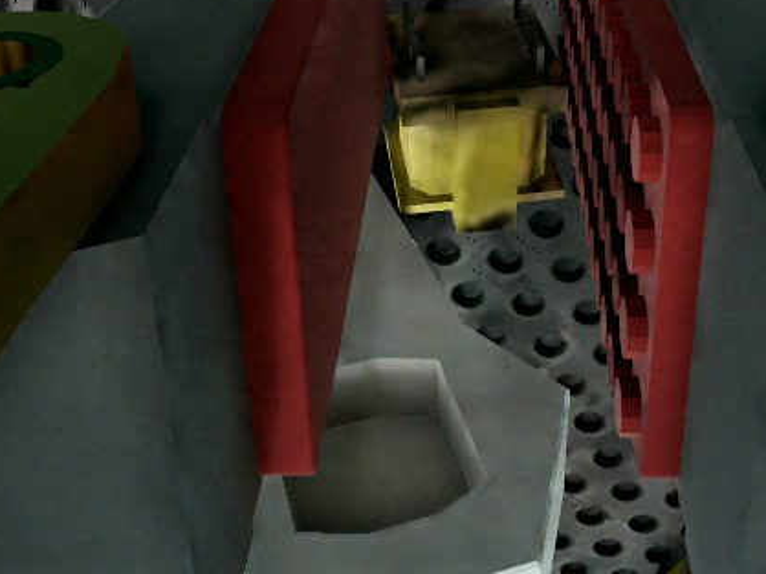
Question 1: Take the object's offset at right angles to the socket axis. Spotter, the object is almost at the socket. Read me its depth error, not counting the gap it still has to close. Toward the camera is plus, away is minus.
-4.1 mm
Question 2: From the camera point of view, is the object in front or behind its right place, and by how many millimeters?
Behind, 4.1 mm
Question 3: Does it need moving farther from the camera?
No.
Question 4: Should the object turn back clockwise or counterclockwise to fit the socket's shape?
counterclockwise
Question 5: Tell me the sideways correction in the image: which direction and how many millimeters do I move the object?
Left, 11.2 mm
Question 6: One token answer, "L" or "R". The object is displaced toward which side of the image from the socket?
R
